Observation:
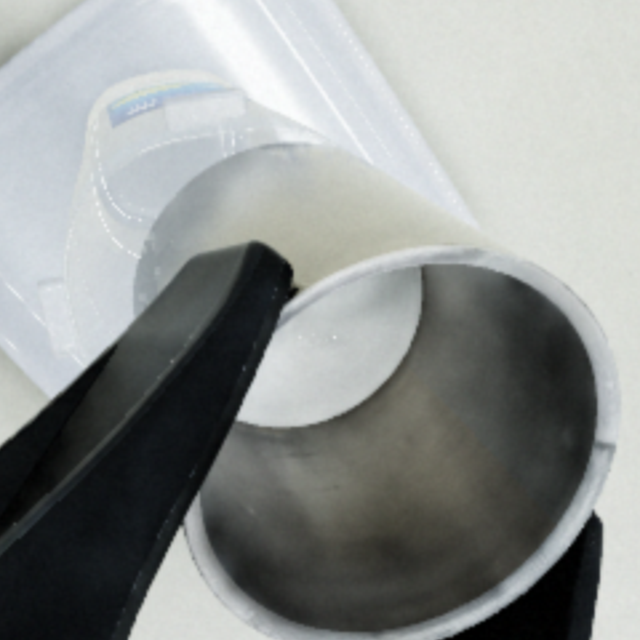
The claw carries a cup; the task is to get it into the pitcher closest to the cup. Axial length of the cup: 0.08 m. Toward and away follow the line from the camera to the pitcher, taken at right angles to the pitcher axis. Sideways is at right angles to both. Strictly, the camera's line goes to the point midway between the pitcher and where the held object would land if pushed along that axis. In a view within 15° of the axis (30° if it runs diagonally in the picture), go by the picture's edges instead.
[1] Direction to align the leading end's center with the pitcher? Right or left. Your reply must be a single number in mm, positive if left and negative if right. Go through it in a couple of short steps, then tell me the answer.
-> Leading end at (287, 293), pitcher at (240, 294)
Gap along the axis ≈ 1.0 mm
Pushed straight in, it lands at (286, 292)
Its miss has a component of 40.4 px right
Scale that way ≈ 4.43 px/mm
Offset = 40.4 / 4.43 = 9.1 mm
Answer: 9.1

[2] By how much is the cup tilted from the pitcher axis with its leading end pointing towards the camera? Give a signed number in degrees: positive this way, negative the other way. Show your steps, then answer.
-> Leading end at (287, 293)
50 mm back along its center line: (356, 389)
If it were straight, that would be at (351, 392)
The difference has a component of 0.8 px closer to the camera
At about 4.83 px/mm, that's 0.8 / 4.83 = 0.2 mm
Its tail end leans asin(0.2 / 50) = 0° that way
Answer: 0

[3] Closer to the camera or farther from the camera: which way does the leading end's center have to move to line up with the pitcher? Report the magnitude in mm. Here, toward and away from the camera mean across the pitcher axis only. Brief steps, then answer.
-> Leading end at (287, 293), pitcher at (240, 294)
Gap along the axis ≈ 1.0 mm
Pushed straight in, it lands at (286, 292)
Its miss has a component of 20.9 px farther from the camera
Scale that way ≈ 4.06 px/mm
Offset = 20.9 / 4.06 = 5.1 mm
Answer: 5.1 mm closer

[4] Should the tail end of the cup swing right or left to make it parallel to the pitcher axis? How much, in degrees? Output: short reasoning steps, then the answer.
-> Leading end at (287, 293)
50 mm back along its center line: (356, 389)
If it were straight, that would be at (351, 392)
The difference has a component of 5.6 px right
At about 5.7 px/mm, that's 5.6 / 5.7 = 1.0 mm
Its tail end leans asin(1.0 / 50) = 1° that way, so its leading end points left
Answer: 1° left

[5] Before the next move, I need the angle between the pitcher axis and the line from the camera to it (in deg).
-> 23

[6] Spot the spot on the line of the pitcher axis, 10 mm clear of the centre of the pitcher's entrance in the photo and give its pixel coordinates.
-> (249, 310)

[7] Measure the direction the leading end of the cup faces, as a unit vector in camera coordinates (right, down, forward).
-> [-0.30, -0.33, 0.90]

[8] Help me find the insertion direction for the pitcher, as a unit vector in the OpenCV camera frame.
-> [-0.28, -0.34, 0.90]
